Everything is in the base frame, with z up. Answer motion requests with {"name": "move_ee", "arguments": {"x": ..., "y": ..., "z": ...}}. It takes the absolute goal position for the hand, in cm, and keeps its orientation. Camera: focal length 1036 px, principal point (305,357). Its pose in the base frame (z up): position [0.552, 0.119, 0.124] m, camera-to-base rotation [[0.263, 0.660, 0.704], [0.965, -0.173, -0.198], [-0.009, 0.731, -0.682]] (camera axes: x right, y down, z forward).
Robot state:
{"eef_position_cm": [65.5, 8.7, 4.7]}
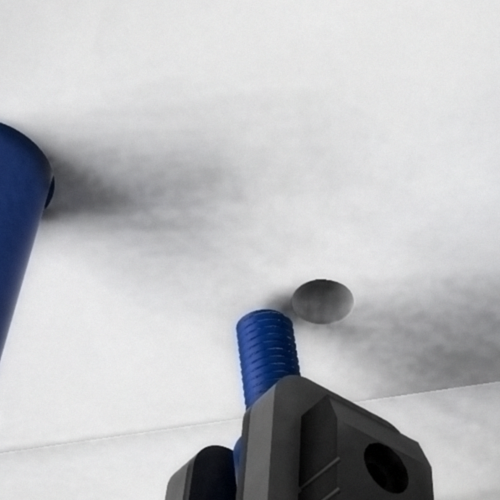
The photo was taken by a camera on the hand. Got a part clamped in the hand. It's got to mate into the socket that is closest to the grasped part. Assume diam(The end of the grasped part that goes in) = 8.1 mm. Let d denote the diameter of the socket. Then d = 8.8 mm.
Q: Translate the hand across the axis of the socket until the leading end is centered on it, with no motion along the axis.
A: {"name": "move_ee", "arguments": {"x": 65.7, "y": 9.5, "z": 4.7}}
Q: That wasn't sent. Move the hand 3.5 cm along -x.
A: {"name": "move_ee", "arguments": {"x": 62.0, "y": 8.7, "z": 4.7}}
